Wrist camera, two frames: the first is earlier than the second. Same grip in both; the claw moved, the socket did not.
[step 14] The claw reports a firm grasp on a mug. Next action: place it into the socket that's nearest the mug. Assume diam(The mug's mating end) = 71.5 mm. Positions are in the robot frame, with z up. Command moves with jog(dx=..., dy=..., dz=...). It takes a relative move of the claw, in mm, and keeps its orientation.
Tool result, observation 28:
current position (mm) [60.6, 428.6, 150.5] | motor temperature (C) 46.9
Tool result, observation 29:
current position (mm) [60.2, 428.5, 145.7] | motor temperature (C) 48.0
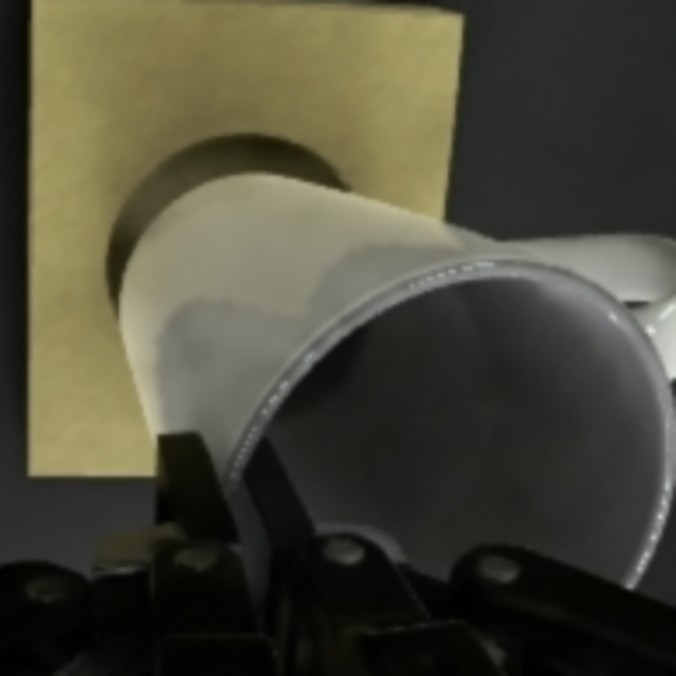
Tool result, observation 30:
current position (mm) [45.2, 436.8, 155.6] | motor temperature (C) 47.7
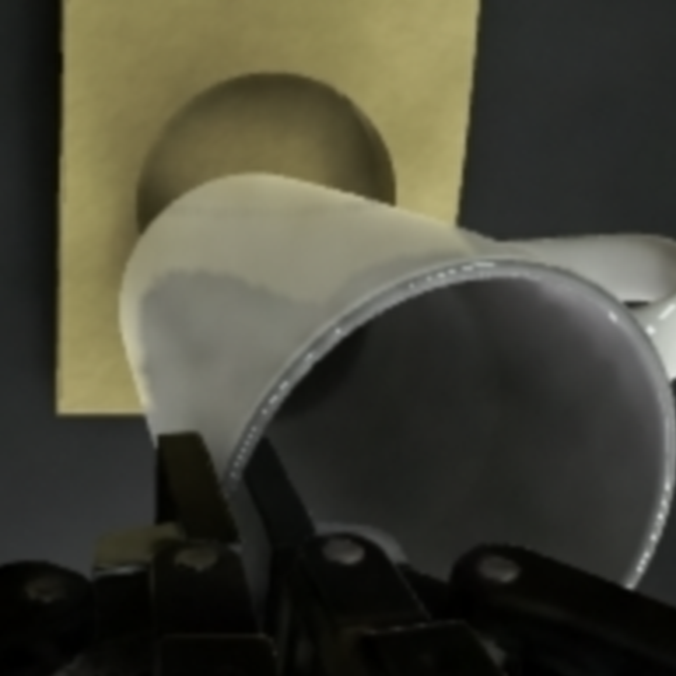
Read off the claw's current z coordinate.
155.6 mm
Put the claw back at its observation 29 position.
jog(dx=15.0, dy=-8.3, dz=-9.9)
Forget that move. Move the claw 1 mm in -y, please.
jog(dx=0.0, dy=-1.0, dz=0.0)
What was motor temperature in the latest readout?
47.7 C
